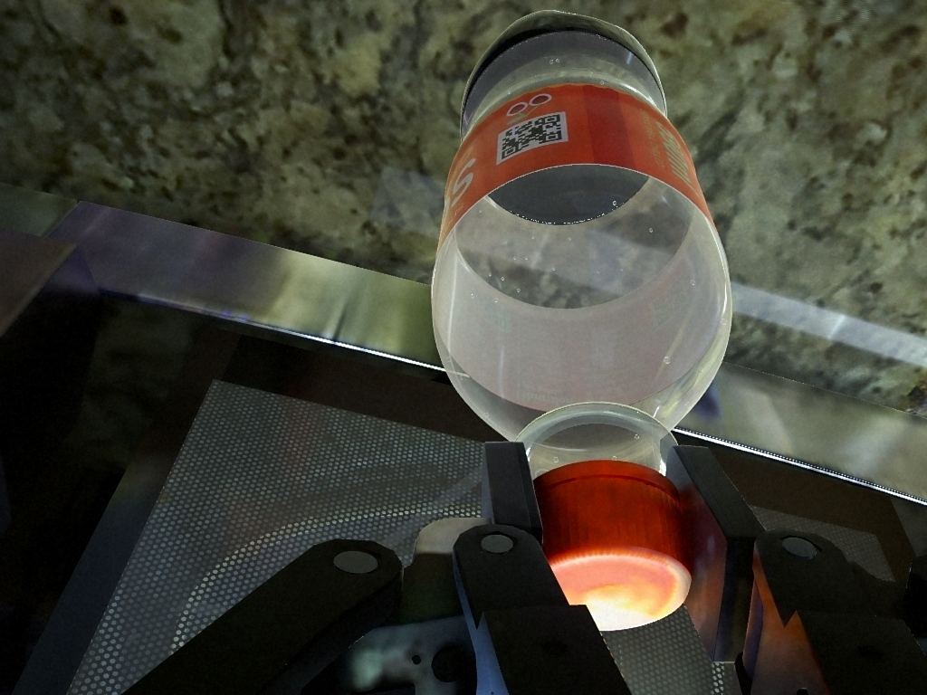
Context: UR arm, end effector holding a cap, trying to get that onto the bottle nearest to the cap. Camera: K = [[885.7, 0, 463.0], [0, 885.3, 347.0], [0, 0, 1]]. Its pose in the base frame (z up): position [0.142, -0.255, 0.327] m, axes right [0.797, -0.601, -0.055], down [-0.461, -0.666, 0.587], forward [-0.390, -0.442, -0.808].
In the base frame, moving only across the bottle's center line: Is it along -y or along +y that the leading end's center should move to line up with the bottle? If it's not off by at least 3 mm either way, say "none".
none
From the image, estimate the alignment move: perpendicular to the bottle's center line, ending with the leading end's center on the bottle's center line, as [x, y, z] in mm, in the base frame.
[-0.2, -0.2, 0.0]
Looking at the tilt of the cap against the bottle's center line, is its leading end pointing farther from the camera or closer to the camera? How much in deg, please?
Closer, 11°
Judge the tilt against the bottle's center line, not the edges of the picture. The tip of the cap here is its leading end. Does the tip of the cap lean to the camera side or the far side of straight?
It leans to the camera side, by 11°.
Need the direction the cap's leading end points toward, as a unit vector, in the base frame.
[0.08, 0.17, -0.98]
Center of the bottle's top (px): (593, 474)
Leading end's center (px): (597, 508)
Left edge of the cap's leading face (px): (515, 514)
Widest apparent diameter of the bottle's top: 177 px
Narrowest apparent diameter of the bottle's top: 127 px
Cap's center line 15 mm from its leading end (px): (604, 584)
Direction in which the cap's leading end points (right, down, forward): [0.02, -0.73, 0.68]
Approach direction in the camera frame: [0.06, -0.59, 0.81]
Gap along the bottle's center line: 8.9 mm
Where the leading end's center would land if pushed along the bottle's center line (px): (593, 473)
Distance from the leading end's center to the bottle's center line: 0.3 mm
